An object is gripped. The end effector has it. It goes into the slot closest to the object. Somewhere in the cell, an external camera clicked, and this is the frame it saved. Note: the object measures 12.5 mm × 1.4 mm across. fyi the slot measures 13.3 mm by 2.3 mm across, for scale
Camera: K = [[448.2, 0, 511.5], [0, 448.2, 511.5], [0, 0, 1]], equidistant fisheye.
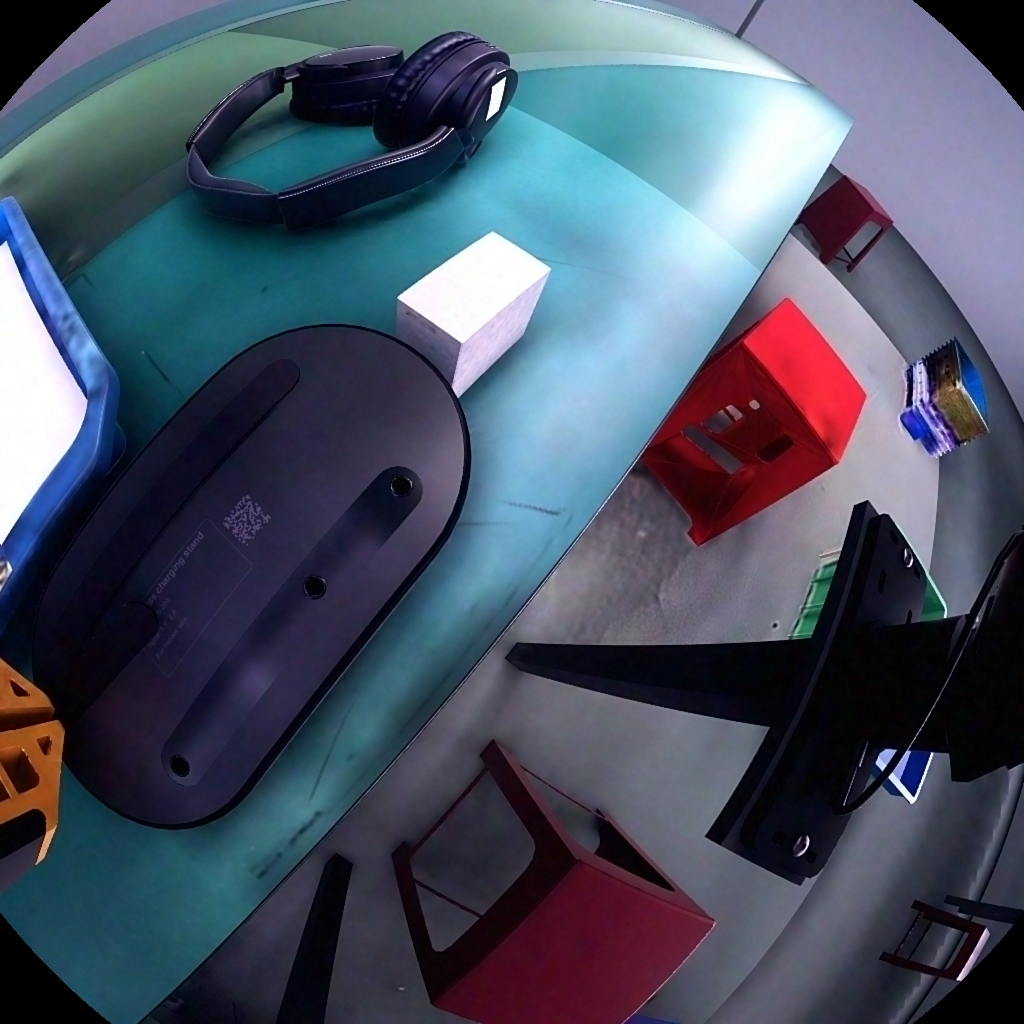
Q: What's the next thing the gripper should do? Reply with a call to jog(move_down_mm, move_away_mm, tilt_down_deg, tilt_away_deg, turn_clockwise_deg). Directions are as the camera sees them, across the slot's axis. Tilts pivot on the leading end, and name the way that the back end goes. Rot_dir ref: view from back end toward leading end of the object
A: jog(-0.5, 0.3, 9, -4, -28)

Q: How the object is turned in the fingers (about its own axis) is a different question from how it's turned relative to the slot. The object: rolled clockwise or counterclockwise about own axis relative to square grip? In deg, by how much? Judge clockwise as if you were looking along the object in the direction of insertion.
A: clockwise, 28 degrees
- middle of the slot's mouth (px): (420, 321)
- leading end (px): (151, 609)
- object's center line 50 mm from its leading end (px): (59, 710)
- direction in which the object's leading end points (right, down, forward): [0.70, -0.62, 0.36]
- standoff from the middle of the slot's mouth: 115.9 mm
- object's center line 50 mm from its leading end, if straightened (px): (75, 732)
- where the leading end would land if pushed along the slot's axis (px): (422, 322)
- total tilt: 10 degrees
